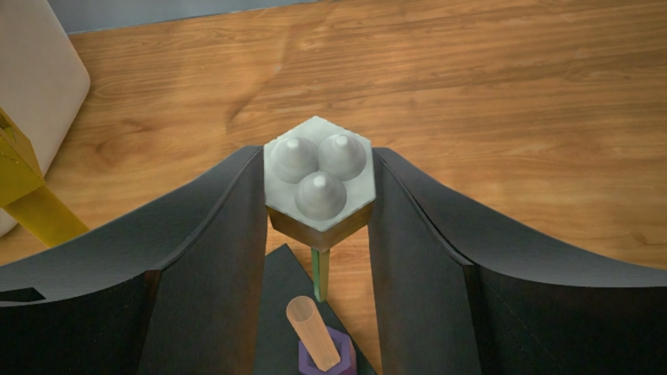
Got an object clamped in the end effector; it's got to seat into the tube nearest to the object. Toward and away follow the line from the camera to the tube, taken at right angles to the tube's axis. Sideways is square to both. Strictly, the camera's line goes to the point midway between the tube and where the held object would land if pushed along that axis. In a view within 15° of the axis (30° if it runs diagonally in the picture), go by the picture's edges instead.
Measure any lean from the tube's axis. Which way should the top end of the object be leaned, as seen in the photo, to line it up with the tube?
Left
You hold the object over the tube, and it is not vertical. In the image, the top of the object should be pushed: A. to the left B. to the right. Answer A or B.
A
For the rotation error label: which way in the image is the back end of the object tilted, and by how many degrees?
Right, 3°
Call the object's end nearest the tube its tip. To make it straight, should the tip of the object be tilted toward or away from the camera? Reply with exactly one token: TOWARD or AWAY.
TOWARD
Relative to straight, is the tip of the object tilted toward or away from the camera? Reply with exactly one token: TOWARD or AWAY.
AWAY
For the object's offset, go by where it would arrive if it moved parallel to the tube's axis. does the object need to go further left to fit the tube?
yes
